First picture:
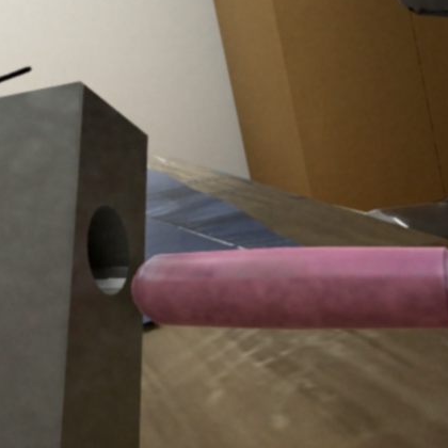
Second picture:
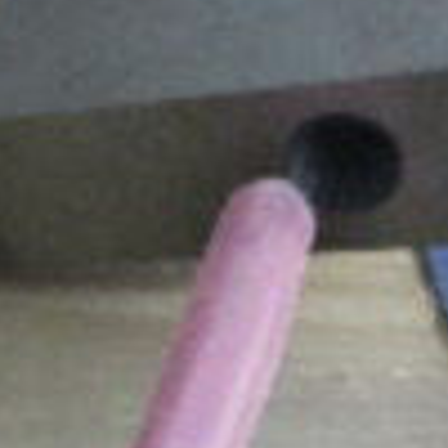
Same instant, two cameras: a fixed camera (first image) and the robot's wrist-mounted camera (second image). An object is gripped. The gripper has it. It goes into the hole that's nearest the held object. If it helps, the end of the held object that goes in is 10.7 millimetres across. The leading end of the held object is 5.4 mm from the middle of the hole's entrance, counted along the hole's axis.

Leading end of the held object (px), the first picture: [137, 289]
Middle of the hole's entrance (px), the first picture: [109, 249]
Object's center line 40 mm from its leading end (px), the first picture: [422, 287]
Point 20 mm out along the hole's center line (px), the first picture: [228, 241]
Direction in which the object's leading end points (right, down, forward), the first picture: [-0.86, 0.12, 0.50]
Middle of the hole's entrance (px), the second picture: [342, 165]
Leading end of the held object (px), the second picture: [277, 197]
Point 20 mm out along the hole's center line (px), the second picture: [308, 282]
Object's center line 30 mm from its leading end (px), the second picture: [206, 390]
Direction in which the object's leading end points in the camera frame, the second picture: [0.29, -0.78, 0.55]
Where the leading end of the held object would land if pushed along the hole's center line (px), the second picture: [287, 168]
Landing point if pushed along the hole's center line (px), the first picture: [106, 291]
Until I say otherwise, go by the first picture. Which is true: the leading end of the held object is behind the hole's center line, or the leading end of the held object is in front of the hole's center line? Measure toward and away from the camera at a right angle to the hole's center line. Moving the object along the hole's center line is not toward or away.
In front
